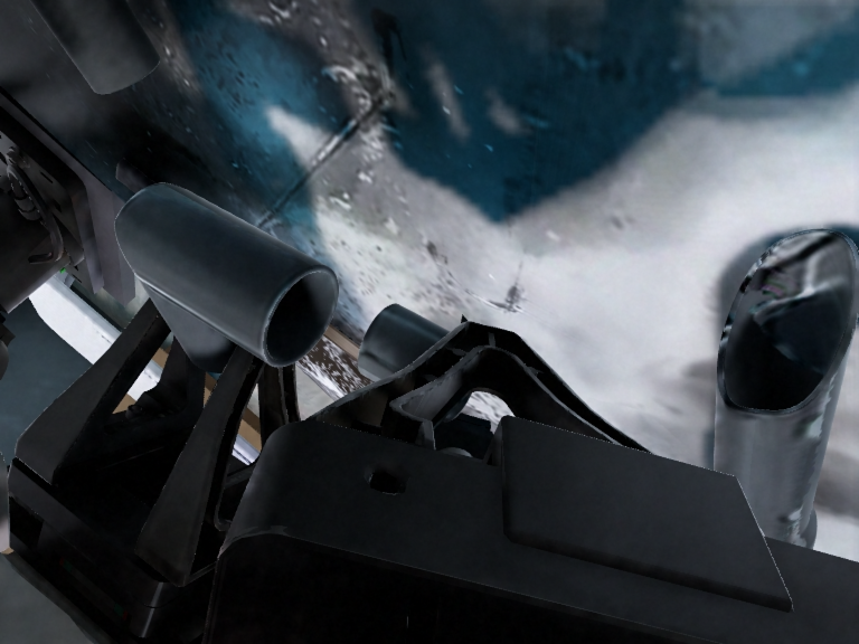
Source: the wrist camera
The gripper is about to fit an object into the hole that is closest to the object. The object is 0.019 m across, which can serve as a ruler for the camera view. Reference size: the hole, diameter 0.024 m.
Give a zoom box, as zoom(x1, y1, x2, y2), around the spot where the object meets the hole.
zoom(150, 180, 420, 450)
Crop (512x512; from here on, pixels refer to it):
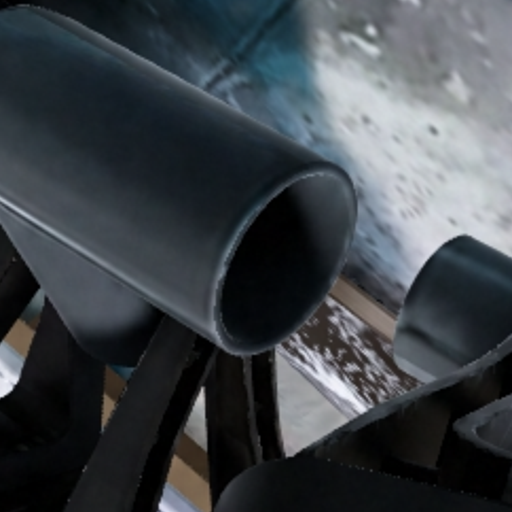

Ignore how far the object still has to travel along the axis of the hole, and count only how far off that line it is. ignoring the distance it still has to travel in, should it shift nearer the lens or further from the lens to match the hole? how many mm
nearer the lens, 4.7 mm

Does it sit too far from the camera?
Yes.

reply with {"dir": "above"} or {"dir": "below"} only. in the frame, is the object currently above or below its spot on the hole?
{"dir": "above"}

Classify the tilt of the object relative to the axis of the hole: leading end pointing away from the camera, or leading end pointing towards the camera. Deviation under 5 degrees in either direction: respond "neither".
neither
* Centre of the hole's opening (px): x=289, y=261
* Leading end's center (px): x=433, y=300
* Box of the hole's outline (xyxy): [222, 175, 350, 343]
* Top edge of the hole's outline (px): x=337, y=179
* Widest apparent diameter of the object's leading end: 150 px
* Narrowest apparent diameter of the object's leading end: 60 px
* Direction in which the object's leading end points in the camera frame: [-0.83, -0.44, 0.35]
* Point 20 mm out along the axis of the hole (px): x=412, y=334
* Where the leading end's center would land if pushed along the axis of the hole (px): x=324, y=237
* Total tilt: 1 degree
